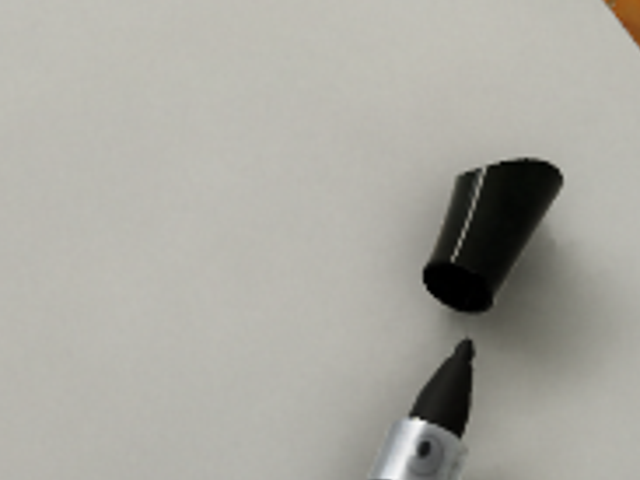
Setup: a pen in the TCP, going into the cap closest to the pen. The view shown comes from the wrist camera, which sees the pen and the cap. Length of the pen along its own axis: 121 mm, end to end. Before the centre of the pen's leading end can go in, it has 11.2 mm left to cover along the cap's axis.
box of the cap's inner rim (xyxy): [426, 263, 488, 310]
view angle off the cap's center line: 54 degrees
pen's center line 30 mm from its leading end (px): [417, 472]

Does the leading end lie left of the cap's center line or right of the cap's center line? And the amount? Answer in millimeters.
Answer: right, 6.8 mm

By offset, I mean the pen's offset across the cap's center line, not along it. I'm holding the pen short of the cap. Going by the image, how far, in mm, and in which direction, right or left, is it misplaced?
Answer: 6.8 mm, right
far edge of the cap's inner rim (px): [449, 304]

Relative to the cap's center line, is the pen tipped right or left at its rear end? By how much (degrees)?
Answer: right, 5 degrees

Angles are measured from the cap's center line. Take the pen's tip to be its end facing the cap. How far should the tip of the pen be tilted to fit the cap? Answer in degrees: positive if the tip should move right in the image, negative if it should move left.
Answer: +5°

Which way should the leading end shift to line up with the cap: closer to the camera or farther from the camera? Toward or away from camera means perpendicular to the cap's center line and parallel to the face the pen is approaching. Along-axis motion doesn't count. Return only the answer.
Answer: farther
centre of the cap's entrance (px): [457, 287]
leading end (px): [469, 338]
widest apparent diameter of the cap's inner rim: 68 px
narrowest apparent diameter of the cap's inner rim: 39 px
